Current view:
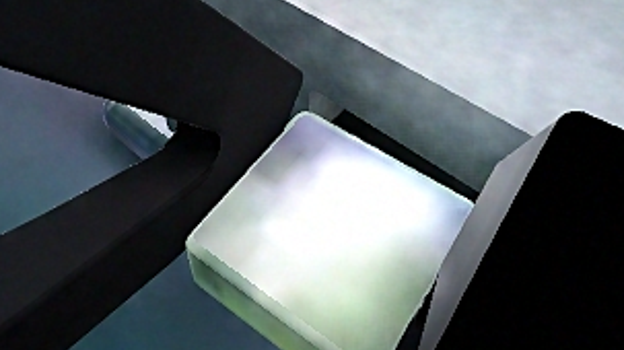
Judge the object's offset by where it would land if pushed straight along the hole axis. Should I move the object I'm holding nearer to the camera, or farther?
I should move it farther.
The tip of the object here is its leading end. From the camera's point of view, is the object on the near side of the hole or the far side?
The near side.
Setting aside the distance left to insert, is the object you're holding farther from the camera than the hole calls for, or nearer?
Nearer
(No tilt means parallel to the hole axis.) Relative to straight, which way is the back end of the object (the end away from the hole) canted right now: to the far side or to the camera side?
Camera side
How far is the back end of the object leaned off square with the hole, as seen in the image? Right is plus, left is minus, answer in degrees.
5°
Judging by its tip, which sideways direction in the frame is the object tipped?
Left
